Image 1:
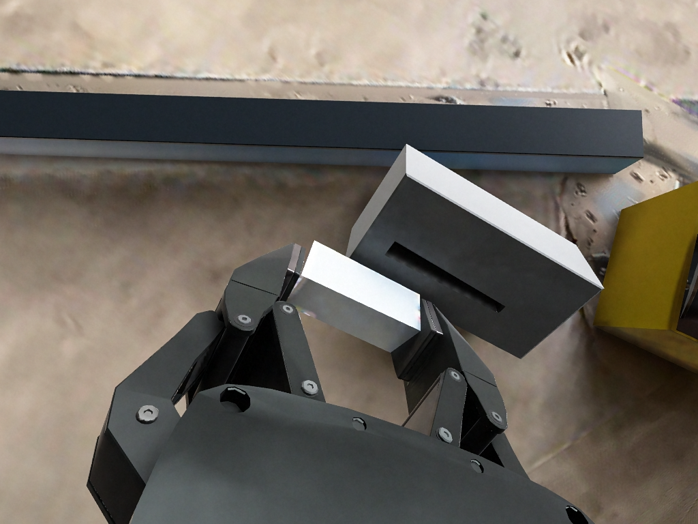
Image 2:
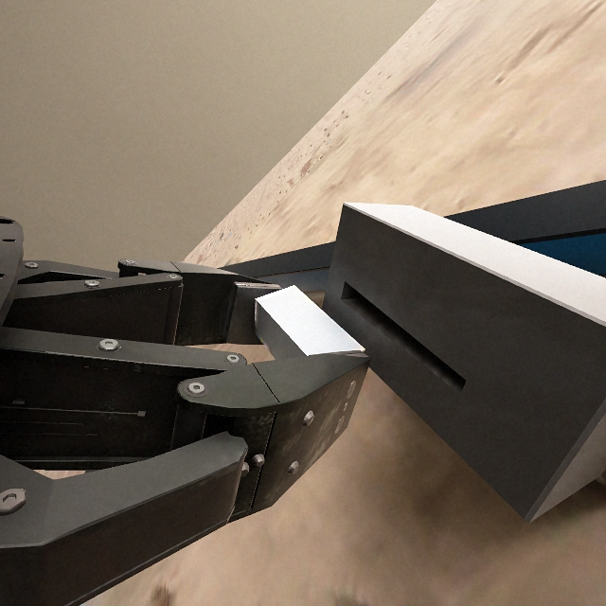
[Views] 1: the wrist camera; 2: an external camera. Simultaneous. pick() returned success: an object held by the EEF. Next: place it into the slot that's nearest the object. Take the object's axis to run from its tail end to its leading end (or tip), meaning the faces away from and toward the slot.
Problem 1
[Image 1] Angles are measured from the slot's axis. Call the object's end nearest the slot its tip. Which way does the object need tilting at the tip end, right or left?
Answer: Left
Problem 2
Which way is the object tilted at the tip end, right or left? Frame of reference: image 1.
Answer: Right
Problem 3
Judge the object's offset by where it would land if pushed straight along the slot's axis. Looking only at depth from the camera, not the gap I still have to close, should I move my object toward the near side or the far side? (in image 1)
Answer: Toward the far side.
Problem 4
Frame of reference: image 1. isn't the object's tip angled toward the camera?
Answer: yes
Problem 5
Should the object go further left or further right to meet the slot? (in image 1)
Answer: right
